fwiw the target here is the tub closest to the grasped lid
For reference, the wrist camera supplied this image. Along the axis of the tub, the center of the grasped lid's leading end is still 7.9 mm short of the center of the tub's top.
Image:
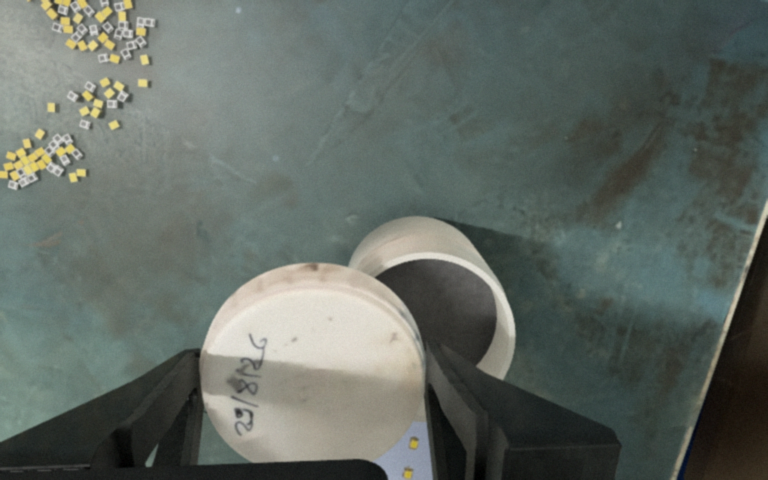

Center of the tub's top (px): [427, 339]
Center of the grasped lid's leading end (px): [314, 359]
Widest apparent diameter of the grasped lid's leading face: 217 px
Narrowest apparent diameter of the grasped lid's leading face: 185 px
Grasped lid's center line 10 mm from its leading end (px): [314, 378]
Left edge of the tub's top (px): [337, 337]
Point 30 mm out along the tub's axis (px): [434, 375]
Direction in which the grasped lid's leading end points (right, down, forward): [-0.07, -0.39, 0.92]
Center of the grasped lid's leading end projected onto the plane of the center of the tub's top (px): [316, 350]
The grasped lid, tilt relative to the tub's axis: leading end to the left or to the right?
Left
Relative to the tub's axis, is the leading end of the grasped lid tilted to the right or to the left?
Left
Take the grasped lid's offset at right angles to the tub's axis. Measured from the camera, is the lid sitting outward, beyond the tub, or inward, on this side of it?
Outward
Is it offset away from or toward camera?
Away
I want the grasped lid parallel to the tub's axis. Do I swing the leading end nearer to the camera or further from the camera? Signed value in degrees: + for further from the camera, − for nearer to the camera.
12
